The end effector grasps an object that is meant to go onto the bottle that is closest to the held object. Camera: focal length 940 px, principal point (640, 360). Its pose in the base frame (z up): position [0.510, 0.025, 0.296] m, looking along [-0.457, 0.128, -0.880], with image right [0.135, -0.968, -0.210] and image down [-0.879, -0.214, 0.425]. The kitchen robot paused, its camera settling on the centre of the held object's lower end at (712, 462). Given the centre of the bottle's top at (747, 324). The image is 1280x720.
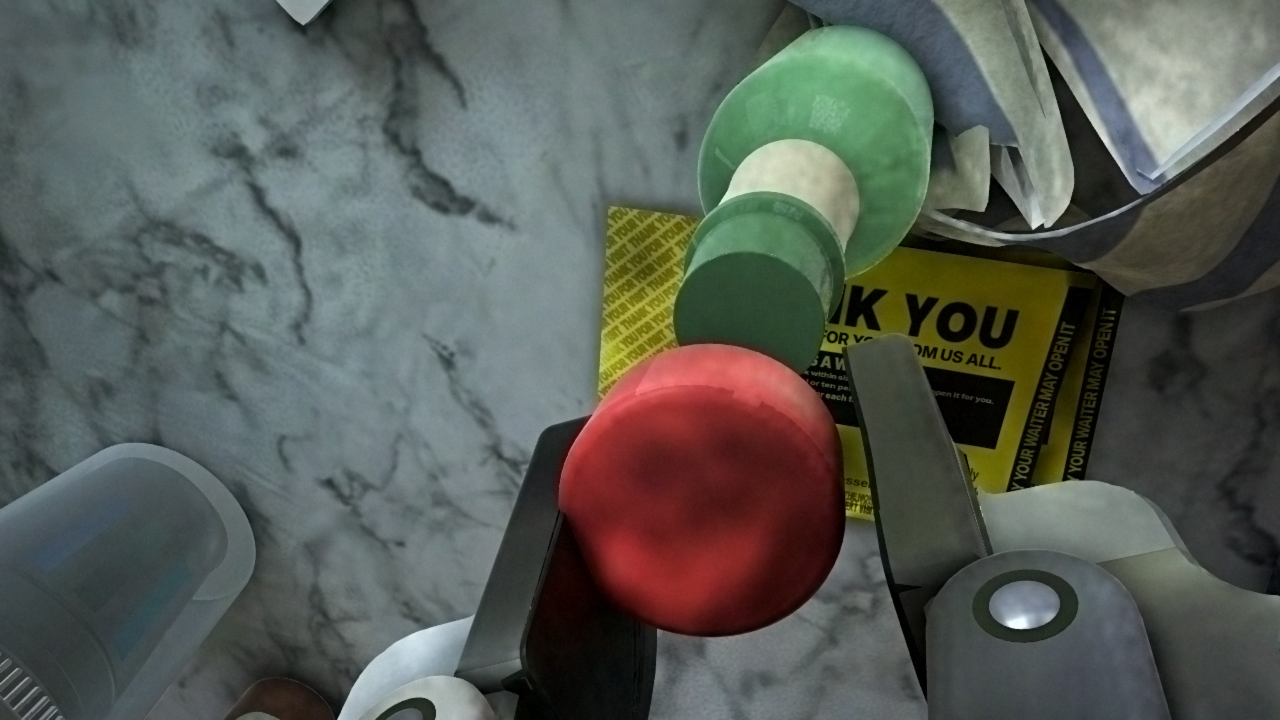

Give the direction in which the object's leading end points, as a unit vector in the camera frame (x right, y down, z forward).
[0.18, -0.30, 0.94]
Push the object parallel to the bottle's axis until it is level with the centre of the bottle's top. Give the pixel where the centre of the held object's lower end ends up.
(750, 325)
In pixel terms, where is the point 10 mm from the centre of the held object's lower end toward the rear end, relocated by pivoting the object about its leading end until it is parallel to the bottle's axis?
(697, 518)
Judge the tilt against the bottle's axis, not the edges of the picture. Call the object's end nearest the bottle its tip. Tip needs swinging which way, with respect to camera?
Toward the camera.
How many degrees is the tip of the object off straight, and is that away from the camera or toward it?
8°, away from the camera
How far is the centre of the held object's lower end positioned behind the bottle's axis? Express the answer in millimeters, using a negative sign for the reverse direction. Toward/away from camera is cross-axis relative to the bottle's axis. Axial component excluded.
0.1
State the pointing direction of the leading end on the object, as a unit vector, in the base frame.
[-0.14, 0.01, -0.99]
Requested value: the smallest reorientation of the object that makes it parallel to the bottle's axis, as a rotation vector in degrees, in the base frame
[0, -8, 0]
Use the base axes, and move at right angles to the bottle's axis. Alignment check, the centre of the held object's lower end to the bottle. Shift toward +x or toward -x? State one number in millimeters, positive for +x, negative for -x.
0.1
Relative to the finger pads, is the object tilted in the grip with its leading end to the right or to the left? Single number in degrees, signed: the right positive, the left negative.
1
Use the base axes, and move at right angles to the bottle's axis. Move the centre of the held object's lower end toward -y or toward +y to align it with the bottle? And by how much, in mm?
0.4 mm +y
